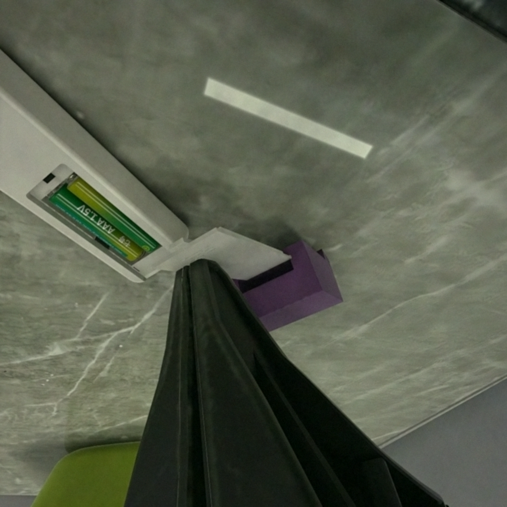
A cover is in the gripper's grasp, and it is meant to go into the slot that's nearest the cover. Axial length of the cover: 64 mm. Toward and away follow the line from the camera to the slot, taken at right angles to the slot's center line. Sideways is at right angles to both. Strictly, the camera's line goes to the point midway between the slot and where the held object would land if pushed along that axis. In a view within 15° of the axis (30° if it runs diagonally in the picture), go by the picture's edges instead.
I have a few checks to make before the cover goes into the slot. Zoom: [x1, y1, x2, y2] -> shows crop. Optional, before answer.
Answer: [170, 160, 380, 370]
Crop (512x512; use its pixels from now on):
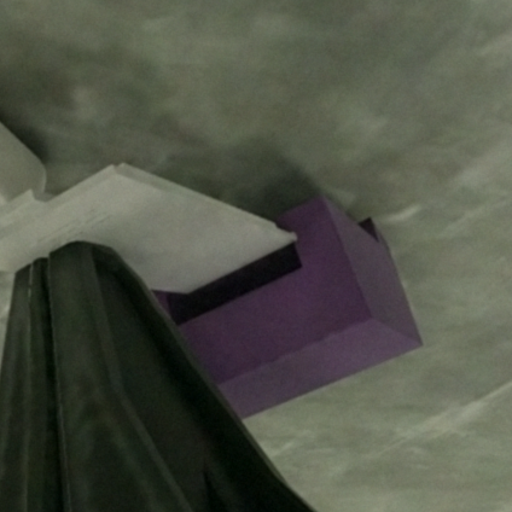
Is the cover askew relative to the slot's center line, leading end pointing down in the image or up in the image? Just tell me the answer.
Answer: up
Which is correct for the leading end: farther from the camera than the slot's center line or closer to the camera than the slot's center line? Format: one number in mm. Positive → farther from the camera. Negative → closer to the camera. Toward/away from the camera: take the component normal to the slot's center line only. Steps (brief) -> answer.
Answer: Leading end at (241, 264), slot at (231, 281)
Gap along the axis ≈ 1.7 mm
Pushed straight in, it lands at (245, 266)
Its miss has a component of 6.5 px closer to the camera
Scale that way ≈ 4.67 px/mm
Offset = 6.5 / 4.67 = 1.4 mm
Answer: -1.4
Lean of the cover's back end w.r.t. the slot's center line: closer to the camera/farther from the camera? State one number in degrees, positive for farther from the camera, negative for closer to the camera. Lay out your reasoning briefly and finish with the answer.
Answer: Leading end at (241, 264)
50 mm back along its center line: (87, 228)
If it were straight, that would be at (72, 179)
The difference has a component of 31.6 px closer to the camera
At about 5.9 px/mm, that's 31.6 / 5.9 = 5.4 mm
Its back end leans asin(5.4 / 50) = 6° that way, so its leading end points farther from the camera
Answer: -6
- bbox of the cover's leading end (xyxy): [188, 232, 298, 293]
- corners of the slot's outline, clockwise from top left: (165, 295), (290, 233), (303, 266), (174, 328)
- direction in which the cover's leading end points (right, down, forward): [0.43, 0.13, 0.89]
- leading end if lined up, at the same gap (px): (226, 280)
